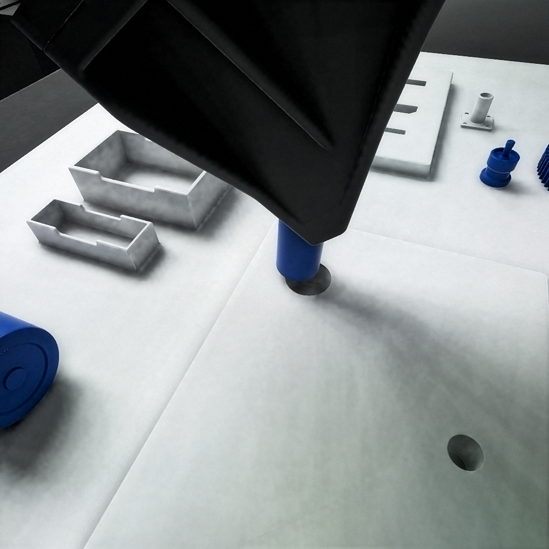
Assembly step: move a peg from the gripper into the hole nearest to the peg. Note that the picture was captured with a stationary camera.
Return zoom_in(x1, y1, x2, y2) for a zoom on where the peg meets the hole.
zoom_in(250, 210, 370, 330)
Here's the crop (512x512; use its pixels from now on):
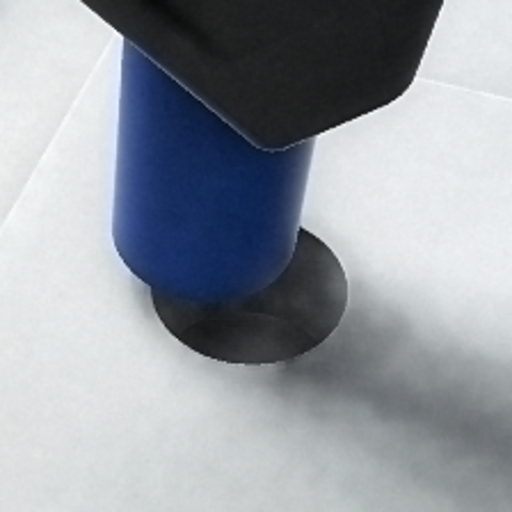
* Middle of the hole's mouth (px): (249, 286)
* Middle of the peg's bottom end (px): (203, 232)
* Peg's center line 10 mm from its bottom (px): (213, 154)
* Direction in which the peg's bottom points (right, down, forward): [-0.04, 0.61, 0.79]
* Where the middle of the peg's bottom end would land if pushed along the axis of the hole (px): (203, 257)
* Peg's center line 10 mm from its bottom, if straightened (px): (204, 150)

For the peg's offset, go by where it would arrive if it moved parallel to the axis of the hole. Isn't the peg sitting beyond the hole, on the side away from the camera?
Yes

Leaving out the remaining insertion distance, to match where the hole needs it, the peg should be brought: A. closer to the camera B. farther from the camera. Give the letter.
A

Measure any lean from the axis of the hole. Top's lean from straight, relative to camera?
3° toward the camera.

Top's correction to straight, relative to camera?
3° away from the camera.
